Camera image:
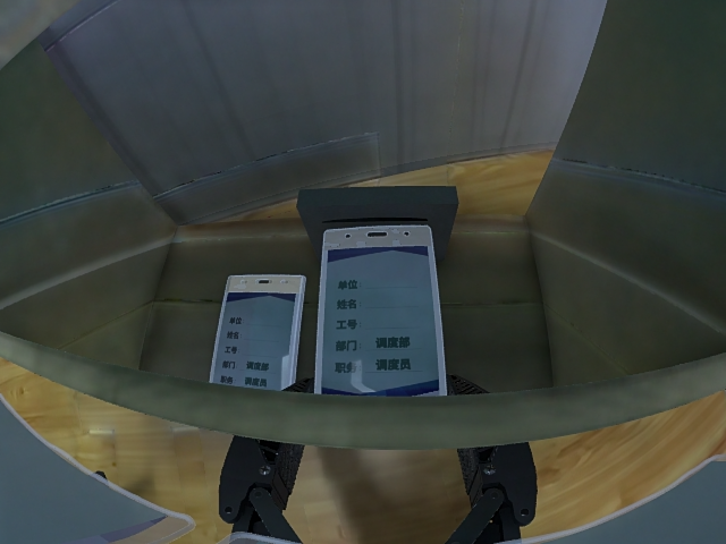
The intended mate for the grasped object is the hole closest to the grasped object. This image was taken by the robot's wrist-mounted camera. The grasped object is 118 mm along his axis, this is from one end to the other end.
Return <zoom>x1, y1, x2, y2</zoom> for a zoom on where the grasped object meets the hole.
<zoom>260, 160, 520, 420</zoom>
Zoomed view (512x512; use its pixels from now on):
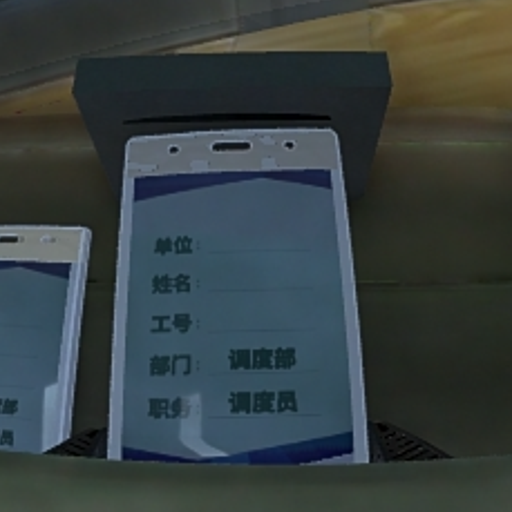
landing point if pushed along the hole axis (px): (231, 116)
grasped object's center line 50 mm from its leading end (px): (234, 261)
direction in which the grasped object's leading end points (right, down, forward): [0.00, -0.89, 0.46]
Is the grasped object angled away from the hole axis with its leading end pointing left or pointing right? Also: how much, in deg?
left, 2°
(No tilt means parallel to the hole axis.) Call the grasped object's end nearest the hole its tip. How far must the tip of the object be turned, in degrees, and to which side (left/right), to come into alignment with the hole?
2 degrees, right
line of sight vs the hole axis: 54°
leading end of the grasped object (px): (231, 131)
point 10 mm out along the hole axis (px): (225, 140)
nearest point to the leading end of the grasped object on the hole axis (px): (225, 131)
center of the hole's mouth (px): (225, 117)
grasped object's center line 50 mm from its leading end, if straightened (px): (229, 262)
